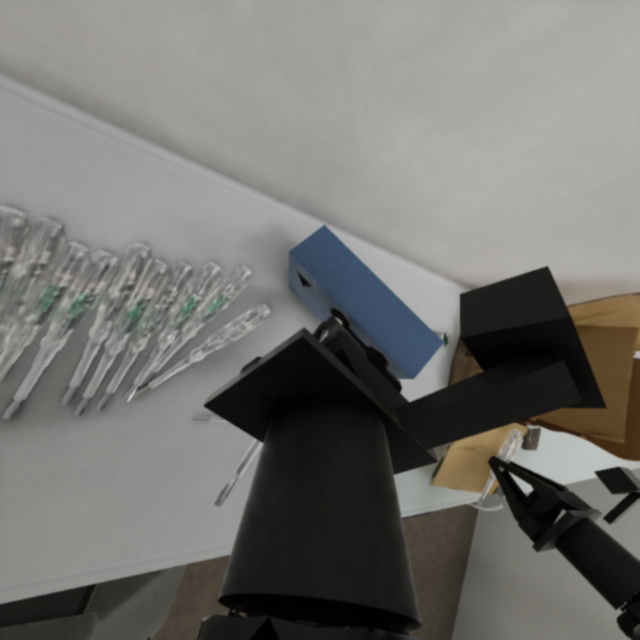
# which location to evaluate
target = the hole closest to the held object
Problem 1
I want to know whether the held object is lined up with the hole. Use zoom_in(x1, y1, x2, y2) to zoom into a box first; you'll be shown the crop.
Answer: zoom_in(290, 260, 390, 360)
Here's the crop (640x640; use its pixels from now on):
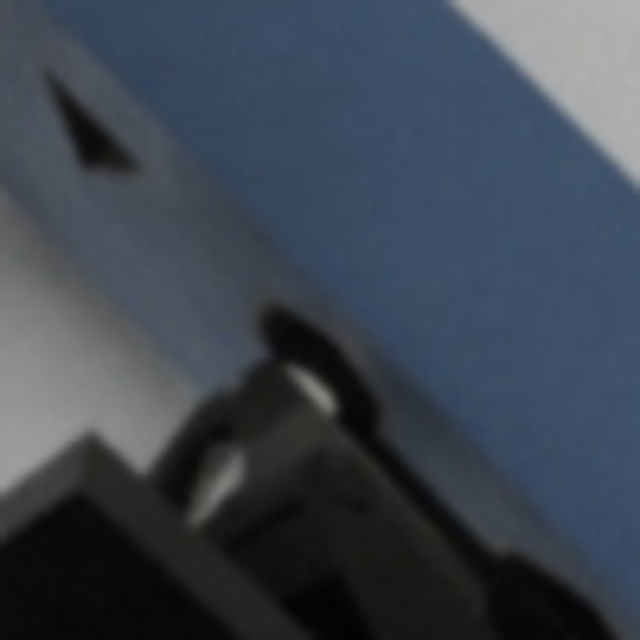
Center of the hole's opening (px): (320, 372)
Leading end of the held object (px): (297, 391)
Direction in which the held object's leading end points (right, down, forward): [0.51, -0.74, 0.44]
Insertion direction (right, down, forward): [0.71, -0.65, 0.27]
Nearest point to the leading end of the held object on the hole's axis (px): (293, 398)
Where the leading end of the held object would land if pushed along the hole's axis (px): (325, 365)
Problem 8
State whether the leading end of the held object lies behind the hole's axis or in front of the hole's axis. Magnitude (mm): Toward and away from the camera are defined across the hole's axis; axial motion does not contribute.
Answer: Hard to tell from this view: somewhere between 10.0 mm in front and 2.0 mm behind. I'd look again from closer, or from another side.
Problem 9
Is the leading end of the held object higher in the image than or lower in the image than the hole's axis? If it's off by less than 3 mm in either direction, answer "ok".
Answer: ok
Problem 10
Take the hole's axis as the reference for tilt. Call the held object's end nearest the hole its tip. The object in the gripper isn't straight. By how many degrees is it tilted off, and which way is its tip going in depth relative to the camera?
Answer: 10°, tip away from the camera
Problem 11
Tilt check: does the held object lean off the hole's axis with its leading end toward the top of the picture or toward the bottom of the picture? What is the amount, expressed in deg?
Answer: 12° up
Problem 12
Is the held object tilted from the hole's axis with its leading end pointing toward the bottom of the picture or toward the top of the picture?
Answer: Up
